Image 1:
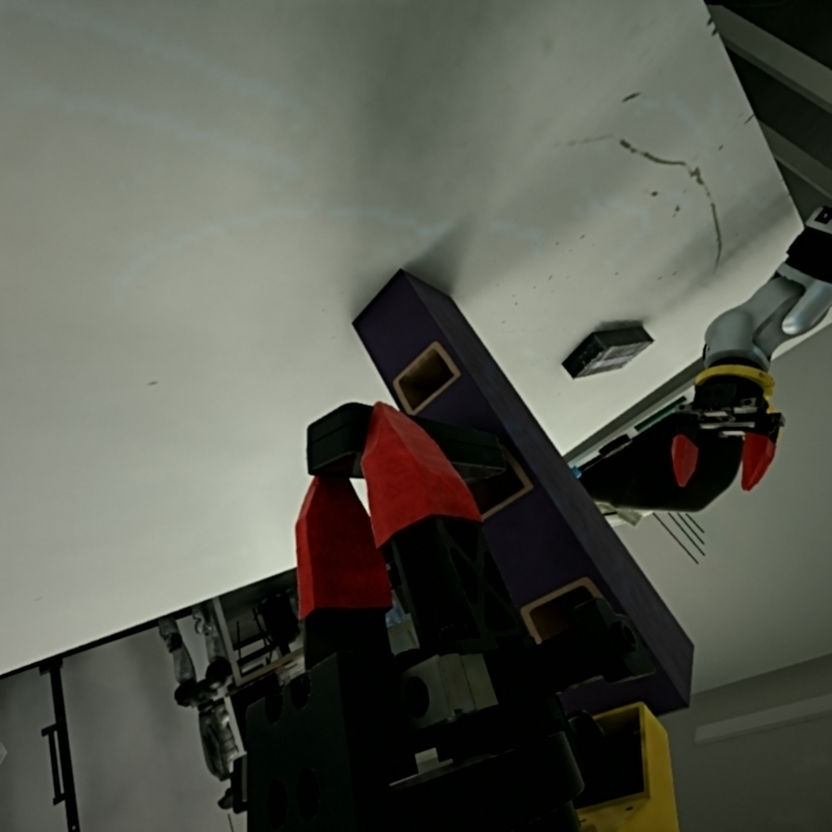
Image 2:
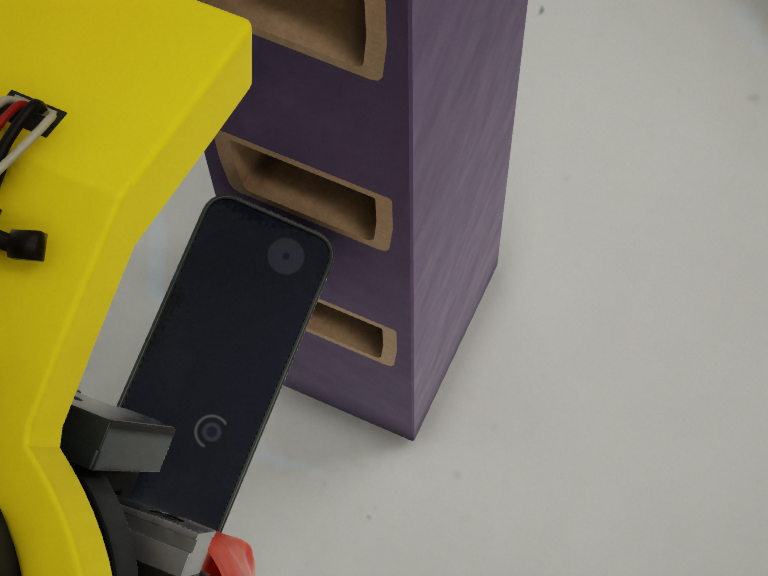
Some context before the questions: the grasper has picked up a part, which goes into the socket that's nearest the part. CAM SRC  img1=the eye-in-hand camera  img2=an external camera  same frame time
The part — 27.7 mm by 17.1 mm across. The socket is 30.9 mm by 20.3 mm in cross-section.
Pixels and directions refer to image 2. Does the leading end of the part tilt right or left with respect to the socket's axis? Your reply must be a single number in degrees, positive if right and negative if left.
-5

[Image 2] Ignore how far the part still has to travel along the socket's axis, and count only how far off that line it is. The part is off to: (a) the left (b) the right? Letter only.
a

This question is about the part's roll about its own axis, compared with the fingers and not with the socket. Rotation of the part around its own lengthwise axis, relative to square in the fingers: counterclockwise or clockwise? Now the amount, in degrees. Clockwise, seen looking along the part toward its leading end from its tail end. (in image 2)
clockwise, 17°

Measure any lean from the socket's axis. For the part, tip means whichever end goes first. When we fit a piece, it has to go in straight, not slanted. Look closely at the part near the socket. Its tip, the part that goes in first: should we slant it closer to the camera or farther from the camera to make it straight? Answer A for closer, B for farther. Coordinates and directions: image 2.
B

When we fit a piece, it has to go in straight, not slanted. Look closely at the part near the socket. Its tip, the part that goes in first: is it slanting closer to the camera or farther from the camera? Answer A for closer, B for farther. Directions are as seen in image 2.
A

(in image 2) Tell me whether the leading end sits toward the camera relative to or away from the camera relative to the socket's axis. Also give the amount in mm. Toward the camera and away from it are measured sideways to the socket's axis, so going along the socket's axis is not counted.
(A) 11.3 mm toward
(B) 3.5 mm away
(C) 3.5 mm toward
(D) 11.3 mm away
D

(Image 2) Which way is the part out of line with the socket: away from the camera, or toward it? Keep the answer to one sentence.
It is out of line away from the camera.

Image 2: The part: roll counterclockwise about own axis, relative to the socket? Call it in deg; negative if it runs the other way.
-16
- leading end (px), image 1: (481, 460)
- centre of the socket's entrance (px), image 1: (487, 485)
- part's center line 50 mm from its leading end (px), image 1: (408, 450)
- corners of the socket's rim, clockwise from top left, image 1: (453, 483), (500, 449), (524, 487), (474, 520)
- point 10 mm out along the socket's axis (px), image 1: (477, 486)
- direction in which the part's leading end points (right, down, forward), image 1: [0.67, 0.16, 0.72]
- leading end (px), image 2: (273, 222)
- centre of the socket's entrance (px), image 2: (305, 192)
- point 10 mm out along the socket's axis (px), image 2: (282, 234)
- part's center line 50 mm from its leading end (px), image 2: (175, 452)
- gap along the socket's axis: 4.2 mm
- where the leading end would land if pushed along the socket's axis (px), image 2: (282, 205)
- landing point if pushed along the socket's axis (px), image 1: (485, 460)

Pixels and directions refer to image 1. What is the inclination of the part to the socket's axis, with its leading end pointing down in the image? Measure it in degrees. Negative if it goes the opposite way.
+7

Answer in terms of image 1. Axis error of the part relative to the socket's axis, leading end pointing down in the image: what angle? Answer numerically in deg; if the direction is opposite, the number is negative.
+7
